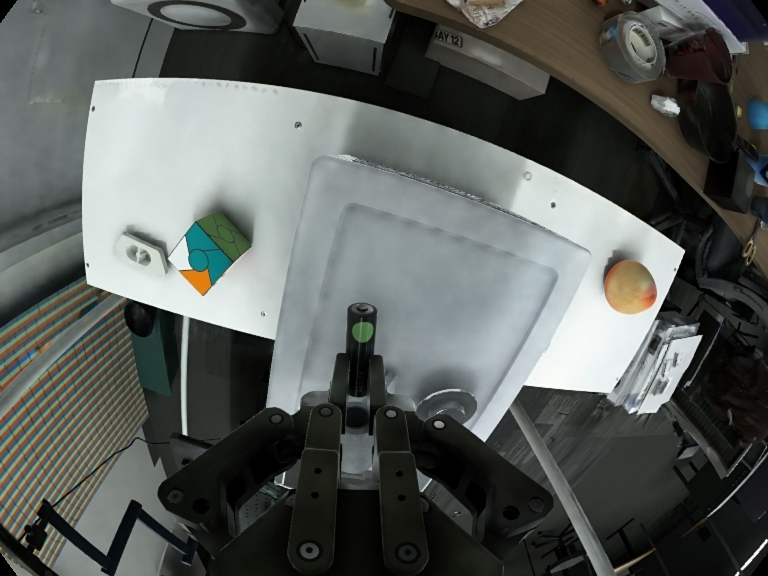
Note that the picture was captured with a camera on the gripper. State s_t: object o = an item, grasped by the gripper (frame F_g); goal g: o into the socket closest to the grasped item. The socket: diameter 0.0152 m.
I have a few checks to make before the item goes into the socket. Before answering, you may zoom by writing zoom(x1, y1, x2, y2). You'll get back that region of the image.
zoom(250, 310, 420, 480)
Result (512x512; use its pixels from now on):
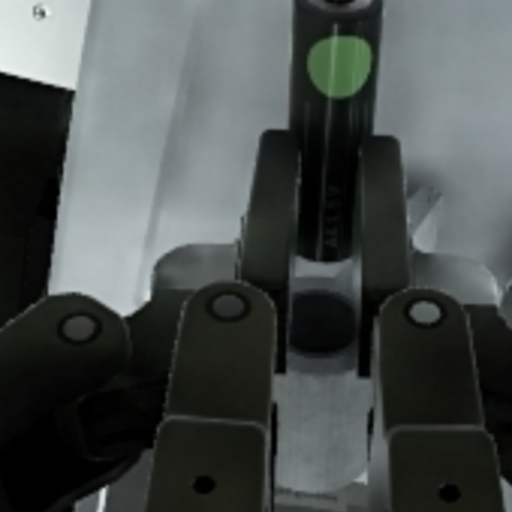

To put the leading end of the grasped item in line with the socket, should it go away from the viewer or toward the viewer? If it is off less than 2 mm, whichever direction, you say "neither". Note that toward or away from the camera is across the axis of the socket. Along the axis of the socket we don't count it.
Toward

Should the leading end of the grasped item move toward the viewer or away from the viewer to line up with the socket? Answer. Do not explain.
Toward

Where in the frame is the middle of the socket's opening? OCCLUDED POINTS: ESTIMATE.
(318, 322)

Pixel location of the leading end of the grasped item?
(324, 239)

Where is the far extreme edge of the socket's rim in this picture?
(320, 294)

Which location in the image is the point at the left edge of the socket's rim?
(276, 319)

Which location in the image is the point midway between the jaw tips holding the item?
(327, 178)

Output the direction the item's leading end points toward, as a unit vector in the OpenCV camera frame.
[-0.09, 0.91, 0.40]

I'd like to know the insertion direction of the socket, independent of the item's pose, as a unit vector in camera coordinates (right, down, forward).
[-0.09, 0.91, 0.40]

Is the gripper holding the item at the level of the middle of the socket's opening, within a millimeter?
No

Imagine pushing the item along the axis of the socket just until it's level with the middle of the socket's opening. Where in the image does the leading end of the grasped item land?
(321, 292)

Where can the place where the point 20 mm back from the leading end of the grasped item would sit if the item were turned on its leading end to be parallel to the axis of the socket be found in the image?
(329, 151)

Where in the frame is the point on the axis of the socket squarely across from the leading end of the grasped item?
(321, 269)

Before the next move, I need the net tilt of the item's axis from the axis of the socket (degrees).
0.3

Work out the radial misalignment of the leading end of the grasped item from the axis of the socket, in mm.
8.1
